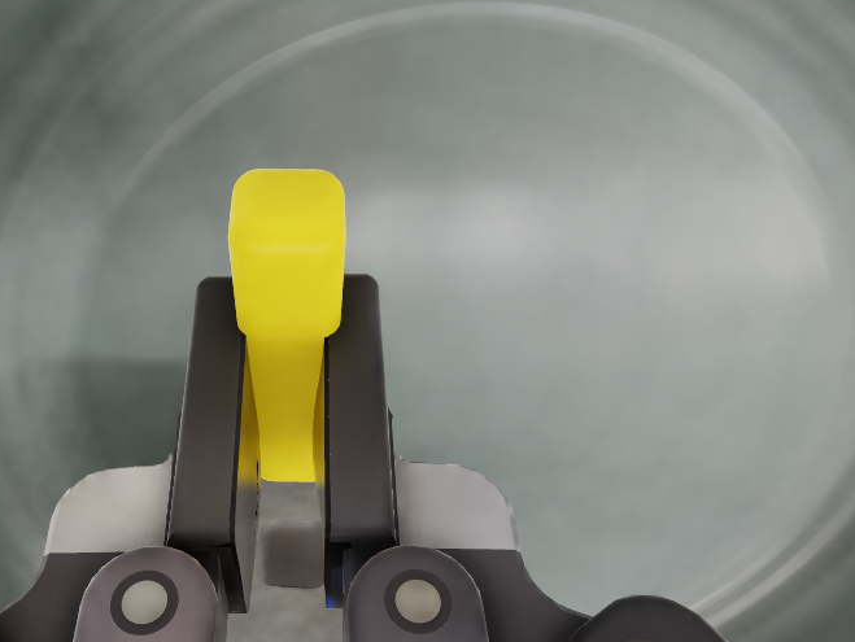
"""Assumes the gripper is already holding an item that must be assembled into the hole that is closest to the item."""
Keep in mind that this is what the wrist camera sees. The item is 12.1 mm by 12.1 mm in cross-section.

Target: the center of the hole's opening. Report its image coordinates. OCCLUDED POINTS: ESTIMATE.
(294, 552)
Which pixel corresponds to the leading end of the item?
(292, 454)
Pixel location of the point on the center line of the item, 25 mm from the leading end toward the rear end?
(290, 361)
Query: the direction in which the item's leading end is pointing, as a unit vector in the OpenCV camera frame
[0.00, 0.56, 0.83]
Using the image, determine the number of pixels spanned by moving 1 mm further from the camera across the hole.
4.8
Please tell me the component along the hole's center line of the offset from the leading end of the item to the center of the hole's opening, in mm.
30.0
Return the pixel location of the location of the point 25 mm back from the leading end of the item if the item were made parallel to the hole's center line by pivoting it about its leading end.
(291, 351)
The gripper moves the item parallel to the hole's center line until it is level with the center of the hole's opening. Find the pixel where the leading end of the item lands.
(294, 540)
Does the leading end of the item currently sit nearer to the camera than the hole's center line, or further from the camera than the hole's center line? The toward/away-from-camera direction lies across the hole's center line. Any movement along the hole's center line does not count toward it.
Further
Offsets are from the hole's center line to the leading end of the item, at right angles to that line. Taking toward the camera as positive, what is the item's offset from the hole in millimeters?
-2.5 mm
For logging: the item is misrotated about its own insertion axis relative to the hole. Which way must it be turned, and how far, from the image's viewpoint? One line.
clockwise 2.7 degrees
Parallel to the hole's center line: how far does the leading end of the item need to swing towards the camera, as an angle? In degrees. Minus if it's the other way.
3.9
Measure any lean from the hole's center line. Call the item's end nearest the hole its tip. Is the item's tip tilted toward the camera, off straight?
No.
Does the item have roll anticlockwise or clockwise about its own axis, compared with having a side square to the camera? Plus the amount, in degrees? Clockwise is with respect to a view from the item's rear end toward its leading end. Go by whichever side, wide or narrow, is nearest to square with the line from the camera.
2.3° clockwise
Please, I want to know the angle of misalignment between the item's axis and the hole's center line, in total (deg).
3.9
